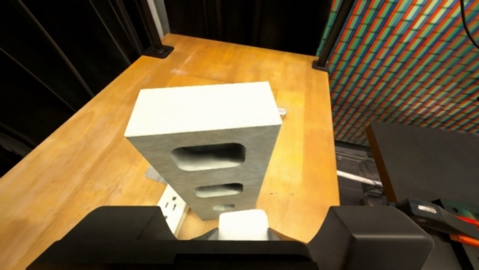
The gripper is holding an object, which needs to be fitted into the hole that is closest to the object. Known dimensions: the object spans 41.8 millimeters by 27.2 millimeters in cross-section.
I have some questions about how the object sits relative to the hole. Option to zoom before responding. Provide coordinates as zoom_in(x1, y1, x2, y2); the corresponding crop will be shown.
zoom_in(180, 110, 340, 270)
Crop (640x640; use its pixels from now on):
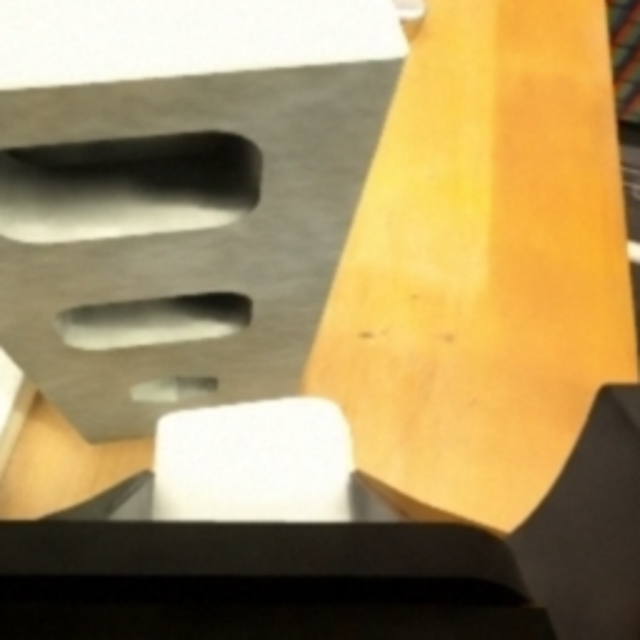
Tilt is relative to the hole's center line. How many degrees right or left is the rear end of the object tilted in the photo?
7° left.
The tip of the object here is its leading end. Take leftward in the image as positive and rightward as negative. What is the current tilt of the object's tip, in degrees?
-7°
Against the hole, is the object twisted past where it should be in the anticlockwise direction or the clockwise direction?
anticlockwise
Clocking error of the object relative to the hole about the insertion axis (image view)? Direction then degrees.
CCW 17 deg
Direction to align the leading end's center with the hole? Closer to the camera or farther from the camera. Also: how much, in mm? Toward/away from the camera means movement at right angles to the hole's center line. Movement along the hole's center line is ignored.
3.6 mm closer
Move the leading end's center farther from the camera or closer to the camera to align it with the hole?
closer
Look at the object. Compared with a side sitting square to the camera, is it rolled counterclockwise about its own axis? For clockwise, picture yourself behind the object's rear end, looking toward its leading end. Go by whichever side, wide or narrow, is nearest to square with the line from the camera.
yes
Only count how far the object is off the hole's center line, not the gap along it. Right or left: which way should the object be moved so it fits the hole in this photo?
left
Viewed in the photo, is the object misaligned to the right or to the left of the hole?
Right
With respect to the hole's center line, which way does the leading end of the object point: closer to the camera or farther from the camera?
farther
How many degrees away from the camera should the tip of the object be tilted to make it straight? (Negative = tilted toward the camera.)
-10°
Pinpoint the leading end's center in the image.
[254, 427]
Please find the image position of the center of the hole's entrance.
[155, 322]
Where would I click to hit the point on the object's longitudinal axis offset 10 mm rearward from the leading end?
[254, 475]
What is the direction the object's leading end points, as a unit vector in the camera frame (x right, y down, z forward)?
[0.01, -0.69, 0.72]
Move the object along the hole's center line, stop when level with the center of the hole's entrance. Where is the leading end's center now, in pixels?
[241, 318]
